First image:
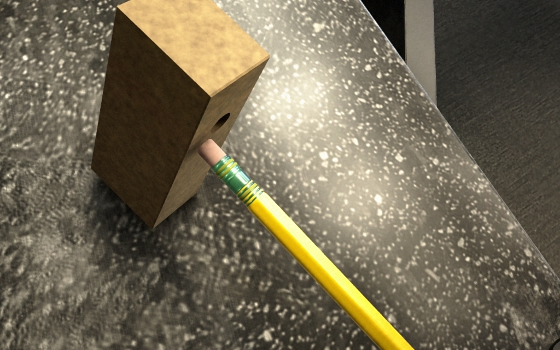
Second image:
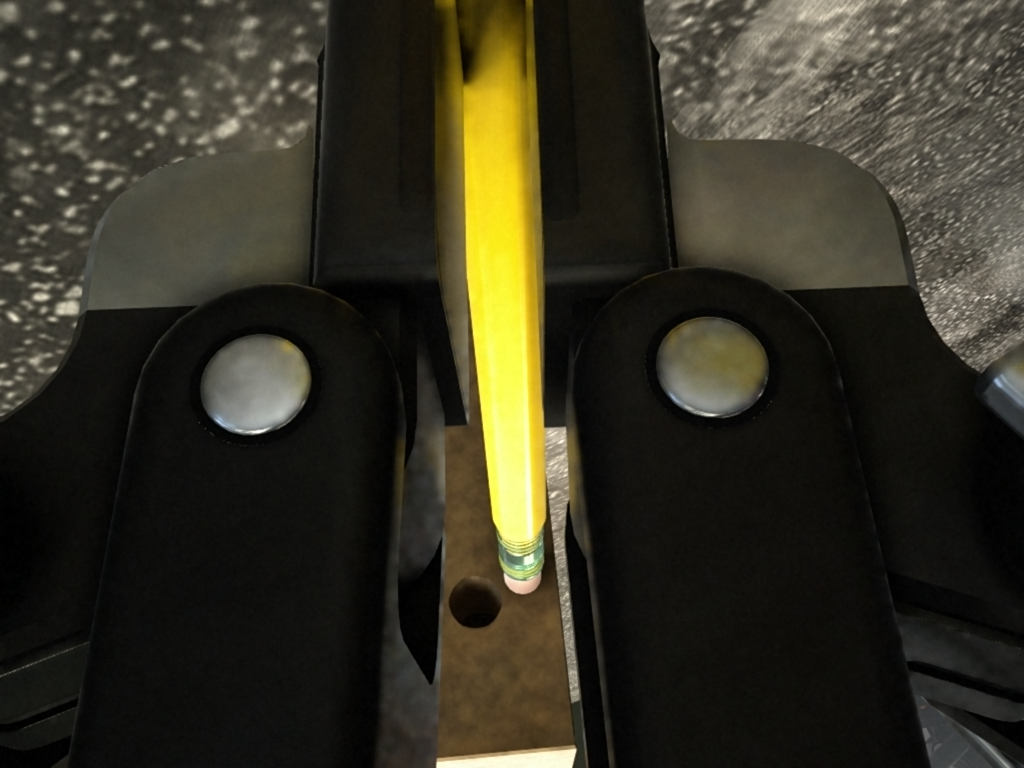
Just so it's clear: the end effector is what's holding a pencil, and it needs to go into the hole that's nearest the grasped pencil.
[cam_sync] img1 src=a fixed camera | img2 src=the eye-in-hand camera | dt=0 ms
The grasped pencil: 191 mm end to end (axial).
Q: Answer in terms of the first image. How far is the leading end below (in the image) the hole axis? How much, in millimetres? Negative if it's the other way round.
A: +8.6

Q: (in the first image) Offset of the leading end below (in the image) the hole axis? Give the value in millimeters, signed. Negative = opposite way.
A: +8.6

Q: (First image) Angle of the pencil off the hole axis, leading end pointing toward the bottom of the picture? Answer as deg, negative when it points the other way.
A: -2

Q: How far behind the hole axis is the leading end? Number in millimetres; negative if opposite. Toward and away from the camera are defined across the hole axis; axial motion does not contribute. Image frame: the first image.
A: -2.3

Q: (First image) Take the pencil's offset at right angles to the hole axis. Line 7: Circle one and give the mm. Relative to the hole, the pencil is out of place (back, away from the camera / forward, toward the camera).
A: Forward, toward the camera, 2.3 mm

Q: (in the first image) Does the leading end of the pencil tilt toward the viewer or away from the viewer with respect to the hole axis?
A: toward

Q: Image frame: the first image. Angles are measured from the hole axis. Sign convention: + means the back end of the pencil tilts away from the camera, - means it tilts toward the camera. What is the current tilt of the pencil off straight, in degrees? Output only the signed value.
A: +4
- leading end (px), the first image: (203, 144)
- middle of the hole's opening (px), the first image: (220, 123)
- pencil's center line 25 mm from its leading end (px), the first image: (258, 202)
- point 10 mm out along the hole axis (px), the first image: (242, 144)
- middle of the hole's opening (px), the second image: (475, 601)
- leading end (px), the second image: (522, 577)
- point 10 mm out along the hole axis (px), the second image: (472, 585)
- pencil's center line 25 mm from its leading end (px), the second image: (519, 516)
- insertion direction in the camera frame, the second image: [0.02, 0.45, 0.89]
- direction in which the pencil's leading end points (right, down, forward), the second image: [0.03, 0.52, 0.85]
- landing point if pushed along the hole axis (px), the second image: (522, 580)
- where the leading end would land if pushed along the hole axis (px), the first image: (200, 141)

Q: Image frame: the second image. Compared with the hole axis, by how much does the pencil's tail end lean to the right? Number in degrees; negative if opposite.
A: 0

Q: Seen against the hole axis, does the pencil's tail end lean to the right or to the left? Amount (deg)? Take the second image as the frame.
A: 0°
